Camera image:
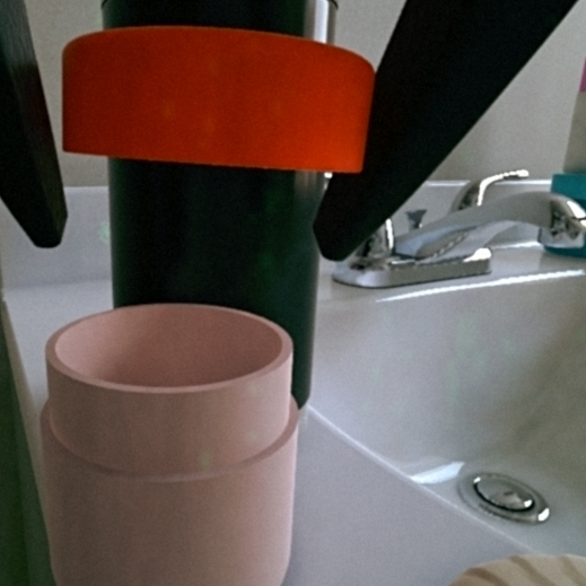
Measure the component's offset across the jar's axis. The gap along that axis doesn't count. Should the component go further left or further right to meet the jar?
left
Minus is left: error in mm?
8.1 mm
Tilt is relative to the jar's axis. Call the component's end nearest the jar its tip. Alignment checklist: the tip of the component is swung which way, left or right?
left
